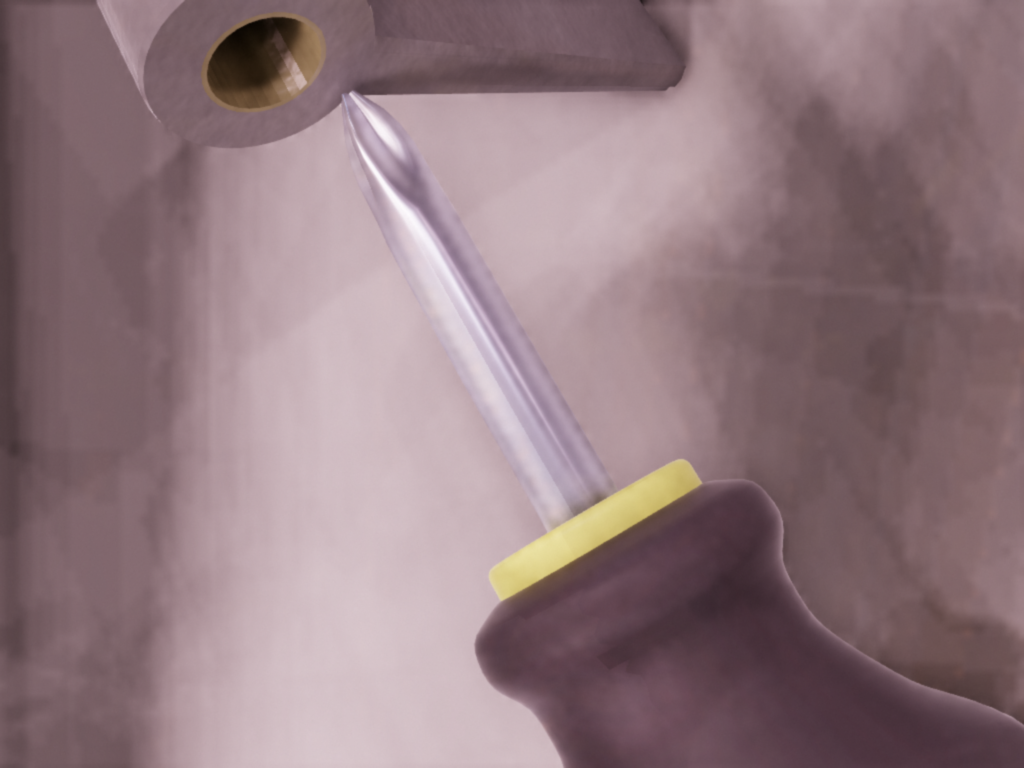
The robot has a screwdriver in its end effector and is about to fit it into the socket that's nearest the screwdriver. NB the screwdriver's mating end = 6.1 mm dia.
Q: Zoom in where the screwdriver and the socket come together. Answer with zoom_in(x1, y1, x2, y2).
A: zoom_in(80, 0, 530, 450)
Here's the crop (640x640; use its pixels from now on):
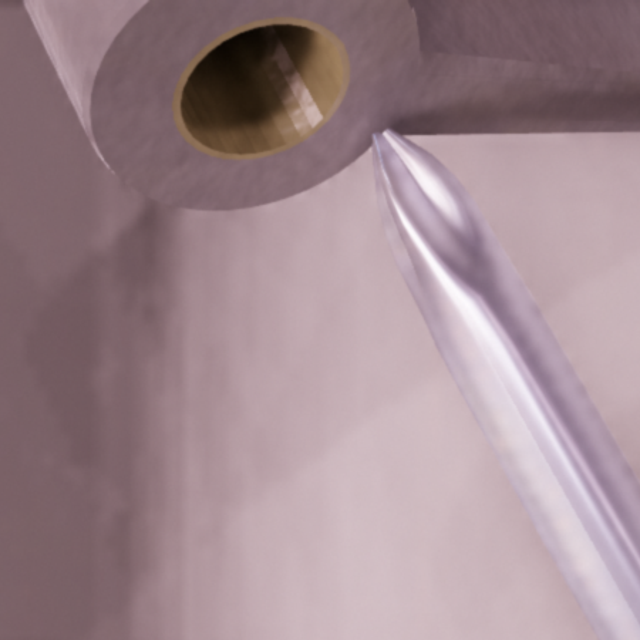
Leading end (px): (381, 137)
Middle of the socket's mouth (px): (264, 92)
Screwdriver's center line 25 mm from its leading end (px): (588, 504)
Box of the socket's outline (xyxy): [180, 24, 342, 154]
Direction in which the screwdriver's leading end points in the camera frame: [-0.48, -0.85, 0.19]
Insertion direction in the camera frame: [-0.48, -0.84, 0.25]
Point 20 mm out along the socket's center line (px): (432, 403)
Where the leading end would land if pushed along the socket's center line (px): (375, 127)
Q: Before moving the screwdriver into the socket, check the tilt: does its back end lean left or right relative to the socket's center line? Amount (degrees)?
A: 0 degrees
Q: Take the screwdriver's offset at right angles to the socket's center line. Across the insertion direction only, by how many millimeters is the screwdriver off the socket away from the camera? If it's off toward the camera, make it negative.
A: +6.7 mm
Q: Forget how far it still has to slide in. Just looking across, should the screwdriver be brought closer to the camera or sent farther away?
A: closer
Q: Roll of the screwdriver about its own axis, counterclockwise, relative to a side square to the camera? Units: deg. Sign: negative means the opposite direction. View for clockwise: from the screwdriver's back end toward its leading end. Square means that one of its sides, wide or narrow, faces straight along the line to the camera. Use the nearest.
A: -21
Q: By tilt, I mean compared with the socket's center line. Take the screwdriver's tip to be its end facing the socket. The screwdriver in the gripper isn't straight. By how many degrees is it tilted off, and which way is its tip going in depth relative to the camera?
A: 3°, tip toward the camera
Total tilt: 3 degrees
